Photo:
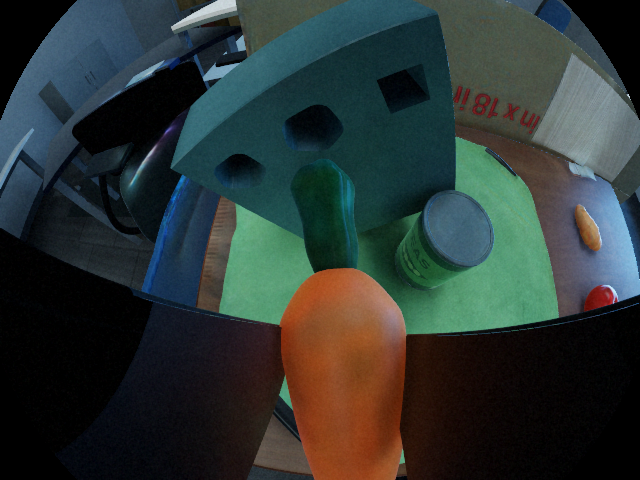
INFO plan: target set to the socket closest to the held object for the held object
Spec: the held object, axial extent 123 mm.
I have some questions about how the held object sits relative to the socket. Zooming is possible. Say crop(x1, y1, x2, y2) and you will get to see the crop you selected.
crop(140, 20, 510, 390)
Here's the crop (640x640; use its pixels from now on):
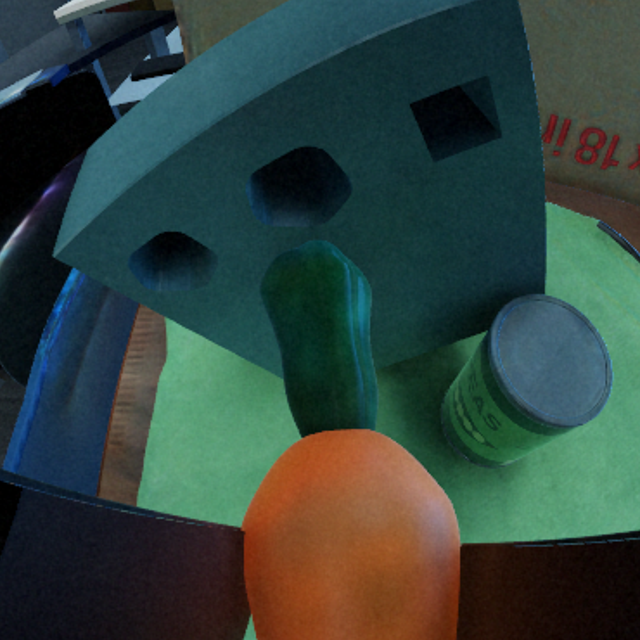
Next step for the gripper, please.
Swing the held object's tail end 4 degrees toward the viewer, pivoting on its leading end. Then guide it straight in.
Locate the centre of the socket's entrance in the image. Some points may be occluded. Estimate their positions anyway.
[299, 191]
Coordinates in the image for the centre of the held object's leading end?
[308, 257]
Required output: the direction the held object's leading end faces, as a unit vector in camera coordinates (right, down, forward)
[-0.13, -0.94, 0.32]
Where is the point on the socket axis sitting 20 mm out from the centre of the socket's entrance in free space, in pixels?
[316, 270]
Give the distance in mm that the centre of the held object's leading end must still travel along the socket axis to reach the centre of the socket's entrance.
17 mm
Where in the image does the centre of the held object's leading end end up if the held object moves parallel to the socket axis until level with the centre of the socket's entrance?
[296, 193]
